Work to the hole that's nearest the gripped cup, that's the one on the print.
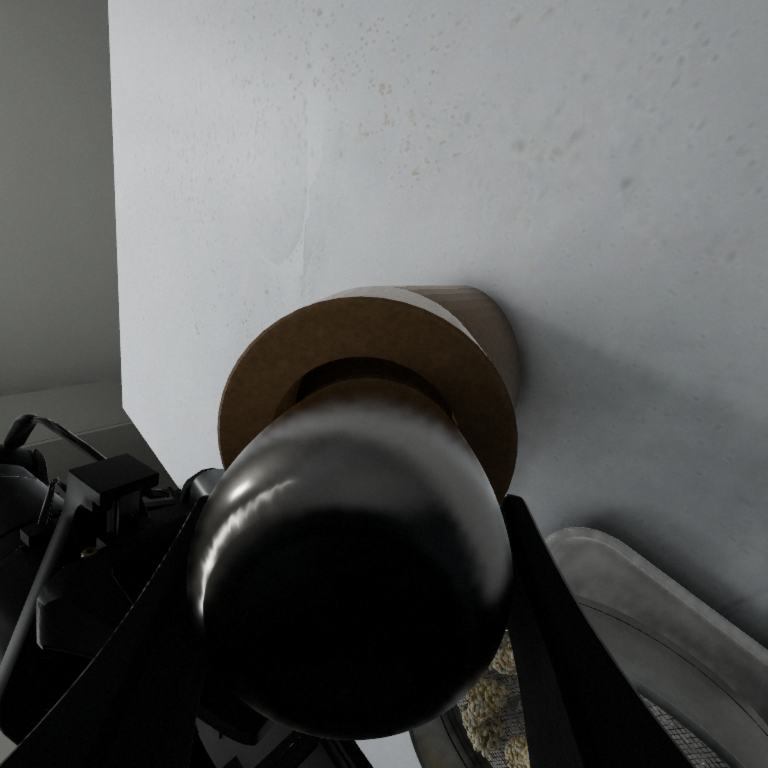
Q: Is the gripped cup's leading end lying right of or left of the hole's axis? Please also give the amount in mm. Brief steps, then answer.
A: Leading end at [369, 469], hole at [364, 450]
Gap along the axis ≈ 13.8 mm
Pushed straight in, it lands at [373, 452]
Its miss has a component of 9.6 px right
Scale that way ≈ 2.54 px/mm
Offset = 9.6 / 2.54 = 3.8 mm
Final answer: Right, 3.8 mm

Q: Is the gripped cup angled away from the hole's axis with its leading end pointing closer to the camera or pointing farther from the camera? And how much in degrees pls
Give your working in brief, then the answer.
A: Leading end at [369, 469]
50 mm back along its center line: [354, 554]
If it were straight, that would be at [349, 568]
The difference has a component of 14.1 px closer to the camera
At about 3.38 px/mm, that's 14.1 / 3.38 = 4.2 mm
Its rear end leans asin(4.2 / 50) = 5° that way, so its leading end points farther from the camera
Final answer: Farther, 5°

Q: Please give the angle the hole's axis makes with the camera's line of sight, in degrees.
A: 27°

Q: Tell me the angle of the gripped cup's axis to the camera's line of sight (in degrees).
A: 24°

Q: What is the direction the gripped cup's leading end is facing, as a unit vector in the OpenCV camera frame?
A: [0.04, -0.21, 0.98]
